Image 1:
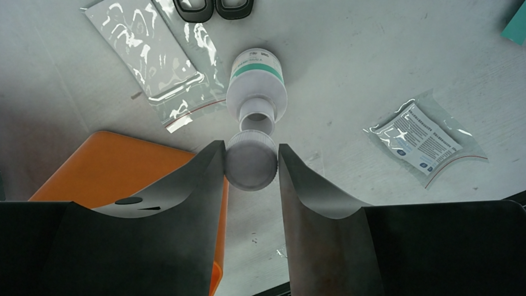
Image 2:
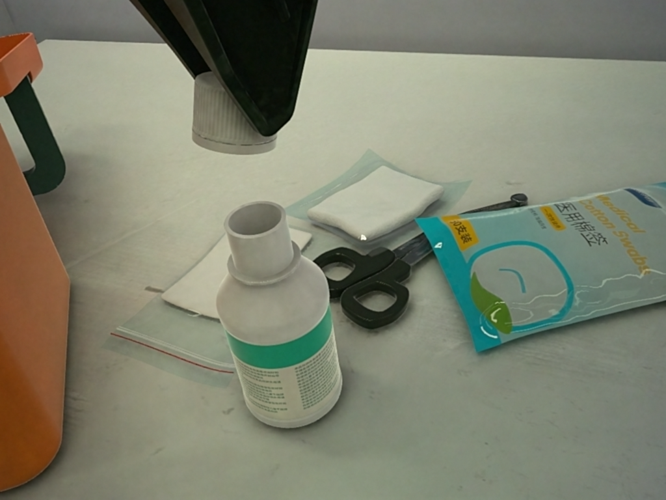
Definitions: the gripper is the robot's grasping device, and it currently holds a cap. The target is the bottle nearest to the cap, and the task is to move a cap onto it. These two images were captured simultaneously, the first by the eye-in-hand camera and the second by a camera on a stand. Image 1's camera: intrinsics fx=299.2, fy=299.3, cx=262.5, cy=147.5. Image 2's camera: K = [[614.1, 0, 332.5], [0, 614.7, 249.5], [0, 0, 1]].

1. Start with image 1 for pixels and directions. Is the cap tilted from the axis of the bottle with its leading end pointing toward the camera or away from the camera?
away

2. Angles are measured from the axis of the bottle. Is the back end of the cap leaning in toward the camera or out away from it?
toward

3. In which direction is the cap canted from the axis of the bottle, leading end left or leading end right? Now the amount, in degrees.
right, 1.4°

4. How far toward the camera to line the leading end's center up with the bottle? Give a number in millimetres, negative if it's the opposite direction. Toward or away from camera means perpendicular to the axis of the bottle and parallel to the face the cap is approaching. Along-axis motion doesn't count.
-0.3

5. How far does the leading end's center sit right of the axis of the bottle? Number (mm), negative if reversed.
-3.0

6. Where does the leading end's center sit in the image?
x=251, y=154

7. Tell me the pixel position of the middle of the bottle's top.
x=256, y=126

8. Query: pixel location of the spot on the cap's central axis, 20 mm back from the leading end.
x=250, y=166

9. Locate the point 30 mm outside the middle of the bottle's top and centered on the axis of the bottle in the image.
x=257, y=154

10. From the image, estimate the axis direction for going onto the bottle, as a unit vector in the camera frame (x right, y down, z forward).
[-0.02, -0.56, 0.83]

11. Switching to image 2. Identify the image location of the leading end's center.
x=234, y=140

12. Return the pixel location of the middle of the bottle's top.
x=254, y=218

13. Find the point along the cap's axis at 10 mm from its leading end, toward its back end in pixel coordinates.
x=236, y=111

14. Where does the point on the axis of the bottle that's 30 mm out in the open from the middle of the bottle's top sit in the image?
x=238, y=145

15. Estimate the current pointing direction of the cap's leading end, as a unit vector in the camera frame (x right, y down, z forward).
[-0.13, 0.88, 0.46]

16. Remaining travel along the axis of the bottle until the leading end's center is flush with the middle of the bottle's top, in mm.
30.4 mm

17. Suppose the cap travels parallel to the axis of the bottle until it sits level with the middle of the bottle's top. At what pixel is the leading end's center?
x=251, y=214

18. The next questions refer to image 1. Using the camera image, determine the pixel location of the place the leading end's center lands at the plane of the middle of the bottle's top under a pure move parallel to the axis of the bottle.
x=252, y=126

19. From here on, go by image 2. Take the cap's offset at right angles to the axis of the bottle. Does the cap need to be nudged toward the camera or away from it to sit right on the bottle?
Toward it

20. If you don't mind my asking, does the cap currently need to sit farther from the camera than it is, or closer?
closer

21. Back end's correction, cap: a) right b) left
b

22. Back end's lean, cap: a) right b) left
a
